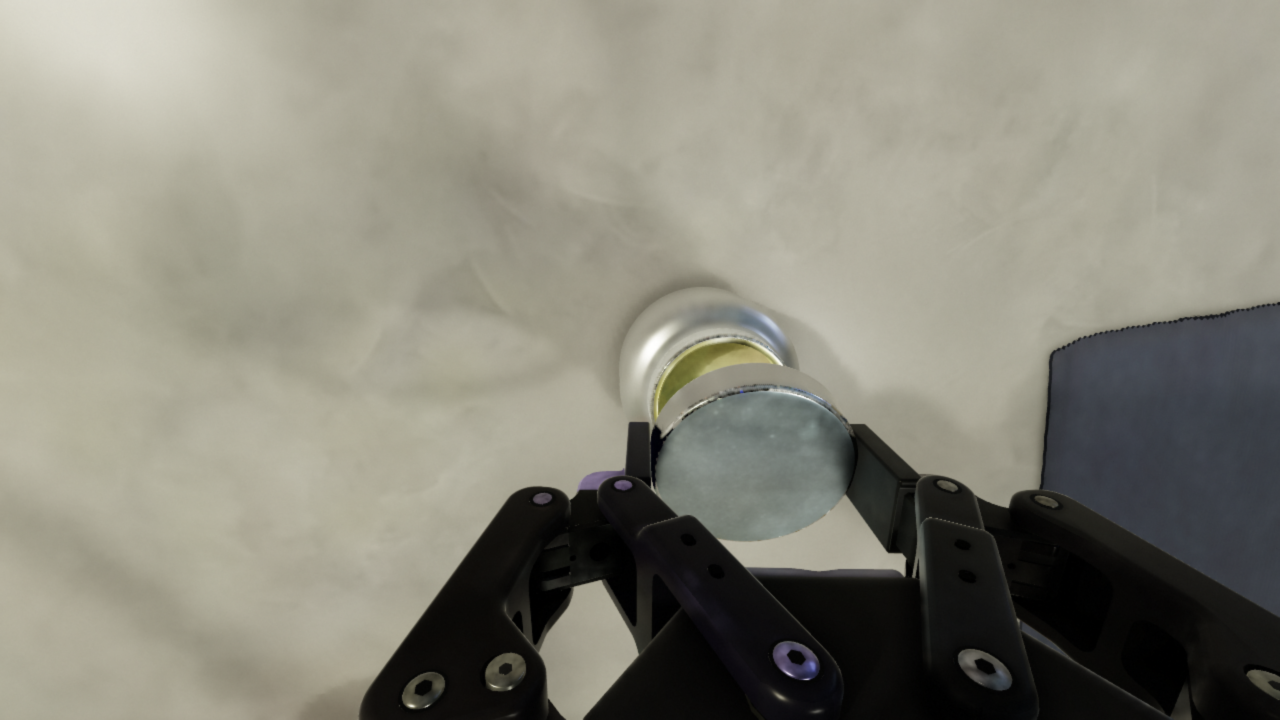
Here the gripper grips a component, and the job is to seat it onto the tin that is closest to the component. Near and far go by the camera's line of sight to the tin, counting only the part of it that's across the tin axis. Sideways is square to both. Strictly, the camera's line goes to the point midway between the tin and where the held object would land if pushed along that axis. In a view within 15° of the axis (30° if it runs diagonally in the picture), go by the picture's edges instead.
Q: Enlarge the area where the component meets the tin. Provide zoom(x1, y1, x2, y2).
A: zoom(580, 260, 910, 590)
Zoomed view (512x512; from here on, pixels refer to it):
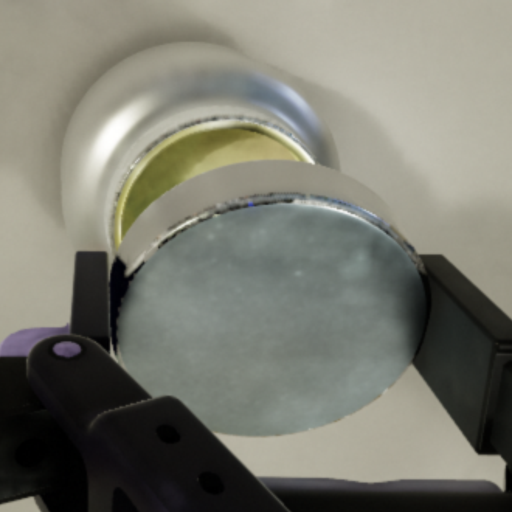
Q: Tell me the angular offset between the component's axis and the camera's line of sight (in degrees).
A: 41°
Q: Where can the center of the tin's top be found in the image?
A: (222, 226)
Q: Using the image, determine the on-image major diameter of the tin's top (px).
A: 229 px
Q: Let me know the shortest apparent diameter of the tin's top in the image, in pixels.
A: 210 px
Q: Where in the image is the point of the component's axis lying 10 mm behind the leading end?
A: (266, 319)
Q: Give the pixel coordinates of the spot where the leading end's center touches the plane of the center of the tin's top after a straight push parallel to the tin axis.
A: (221, 227)
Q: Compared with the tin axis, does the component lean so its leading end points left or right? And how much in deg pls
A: Right, 11°
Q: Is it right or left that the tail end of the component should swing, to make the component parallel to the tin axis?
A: Right
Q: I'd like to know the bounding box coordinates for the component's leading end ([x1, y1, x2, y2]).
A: [109, 158, 411, 393]
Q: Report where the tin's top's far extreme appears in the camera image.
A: (276, 313)
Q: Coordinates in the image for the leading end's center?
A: (258, 287)
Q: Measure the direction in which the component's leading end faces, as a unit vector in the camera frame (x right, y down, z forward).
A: [0.02, -0.49, 0.87]
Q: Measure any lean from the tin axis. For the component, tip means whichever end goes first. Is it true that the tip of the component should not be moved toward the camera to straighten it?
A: Yes
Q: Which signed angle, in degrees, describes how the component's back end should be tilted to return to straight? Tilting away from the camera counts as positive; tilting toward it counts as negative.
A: -10°
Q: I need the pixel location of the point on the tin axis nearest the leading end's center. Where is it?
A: (259, 286)
